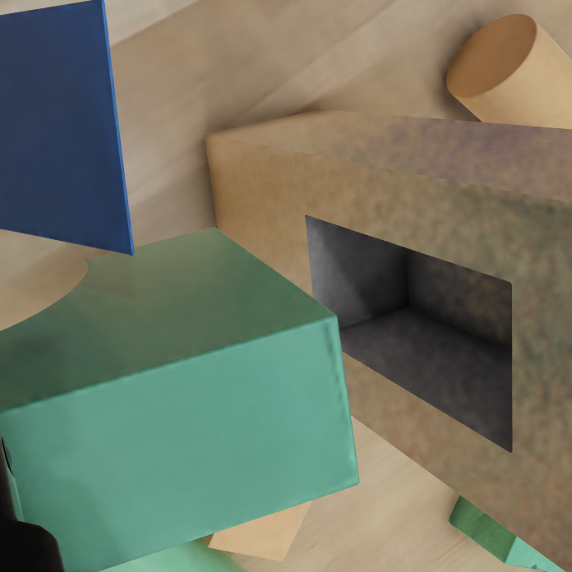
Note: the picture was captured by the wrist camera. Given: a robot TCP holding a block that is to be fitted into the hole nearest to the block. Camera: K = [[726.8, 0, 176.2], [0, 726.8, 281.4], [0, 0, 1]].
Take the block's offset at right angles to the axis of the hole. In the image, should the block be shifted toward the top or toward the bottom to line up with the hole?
Toward the bottom

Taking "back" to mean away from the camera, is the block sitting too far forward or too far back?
too far forward

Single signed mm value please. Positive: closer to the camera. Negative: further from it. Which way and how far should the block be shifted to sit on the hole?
-4.5

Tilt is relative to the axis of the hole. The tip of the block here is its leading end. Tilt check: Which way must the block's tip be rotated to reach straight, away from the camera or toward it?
The tip must be rotated 7° away from the camera.

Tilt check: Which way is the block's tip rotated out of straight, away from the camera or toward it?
The tip is rotated 7° toward the camera.

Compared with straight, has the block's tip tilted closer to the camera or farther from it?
Closer to the camera.
